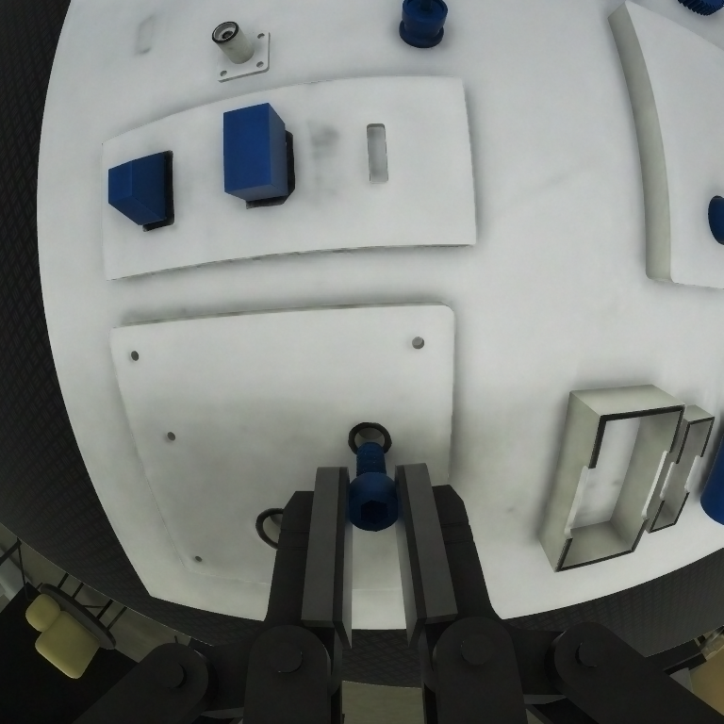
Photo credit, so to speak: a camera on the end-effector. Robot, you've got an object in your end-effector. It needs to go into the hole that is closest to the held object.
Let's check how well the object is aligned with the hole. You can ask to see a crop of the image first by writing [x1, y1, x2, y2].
[300, 390, 420, 510]
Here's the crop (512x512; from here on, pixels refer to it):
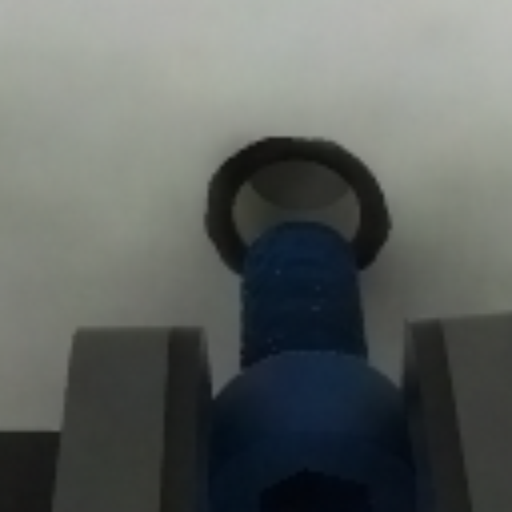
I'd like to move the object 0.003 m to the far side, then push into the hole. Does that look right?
Not yet. That move goes the wrong way. Tilt the object's back end 4° left, pivoting on its leading end. Shift the object 0.003 m to the near side. Then slide it straight in.
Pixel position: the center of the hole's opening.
(296, 217)
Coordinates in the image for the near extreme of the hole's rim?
(300, 159)
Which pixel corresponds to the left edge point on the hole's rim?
(232, 212)
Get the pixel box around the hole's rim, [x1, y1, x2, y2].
[232, 159, 360, 272]
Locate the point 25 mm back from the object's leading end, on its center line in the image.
(311, 489)
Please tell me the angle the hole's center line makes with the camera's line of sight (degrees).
29°
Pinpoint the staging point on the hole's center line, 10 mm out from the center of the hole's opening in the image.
(290, 292)
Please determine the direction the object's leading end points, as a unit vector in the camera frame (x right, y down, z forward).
[-0.01, -0.26, 0.97]
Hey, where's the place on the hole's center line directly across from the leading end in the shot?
(295, 232)
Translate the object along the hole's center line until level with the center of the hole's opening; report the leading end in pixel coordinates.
(300, 251)
